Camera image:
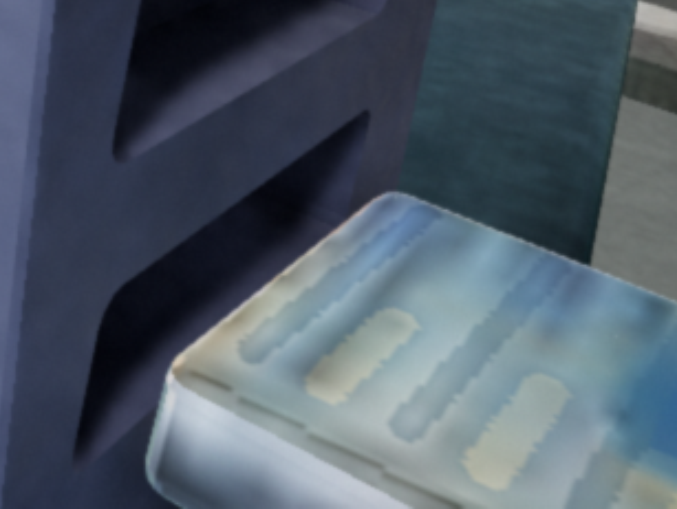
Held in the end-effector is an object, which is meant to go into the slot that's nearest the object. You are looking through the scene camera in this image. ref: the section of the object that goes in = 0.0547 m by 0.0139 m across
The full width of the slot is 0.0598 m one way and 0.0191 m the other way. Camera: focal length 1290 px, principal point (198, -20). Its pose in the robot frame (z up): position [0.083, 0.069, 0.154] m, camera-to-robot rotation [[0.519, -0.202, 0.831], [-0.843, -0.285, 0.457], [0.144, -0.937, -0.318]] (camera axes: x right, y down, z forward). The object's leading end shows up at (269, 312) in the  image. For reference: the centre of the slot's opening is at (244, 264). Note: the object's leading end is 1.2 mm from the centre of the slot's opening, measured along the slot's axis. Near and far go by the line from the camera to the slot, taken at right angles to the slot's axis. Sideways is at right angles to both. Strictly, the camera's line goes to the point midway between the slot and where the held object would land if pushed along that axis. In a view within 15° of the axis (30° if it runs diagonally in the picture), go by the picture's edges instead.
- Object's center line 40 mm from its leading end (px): (613, 476)
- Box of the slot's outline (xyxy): [72, 117, 370, 467]
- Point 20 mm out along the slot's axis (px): (413, 340)
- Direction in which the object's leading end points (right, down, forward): [-0.84, -0.29, 0.47]
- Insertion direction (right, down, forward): [-0.84, -0.28, 0.46]
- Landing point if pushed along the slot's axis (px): (260, 308)
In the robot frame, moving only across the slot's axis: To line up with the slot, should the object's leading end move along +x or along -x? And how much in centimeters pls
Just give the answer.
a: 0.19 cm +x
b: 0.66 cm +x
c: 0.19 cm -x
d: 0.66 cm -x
d
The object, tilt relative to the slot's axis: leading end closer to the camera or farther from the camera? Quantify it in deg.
0°
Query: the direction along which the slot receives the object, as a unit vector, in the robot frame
[0.00, 1.00, 0.00]
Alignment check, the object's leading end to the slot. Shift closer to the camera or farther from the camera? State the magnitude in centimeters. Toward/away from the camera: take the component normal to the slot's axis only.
Closer, 1.03 cm
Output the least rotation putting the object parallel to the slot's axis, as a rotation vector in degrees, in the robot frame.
[0, 0, 1]
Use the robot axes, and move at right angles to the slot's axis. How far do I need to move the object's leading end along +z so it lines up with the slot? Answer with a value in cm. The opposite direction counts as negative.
0.88
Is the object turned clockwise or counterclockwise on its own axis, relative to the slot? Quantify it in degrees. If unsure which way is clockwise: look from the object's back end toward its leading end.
0°
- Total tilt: 1°
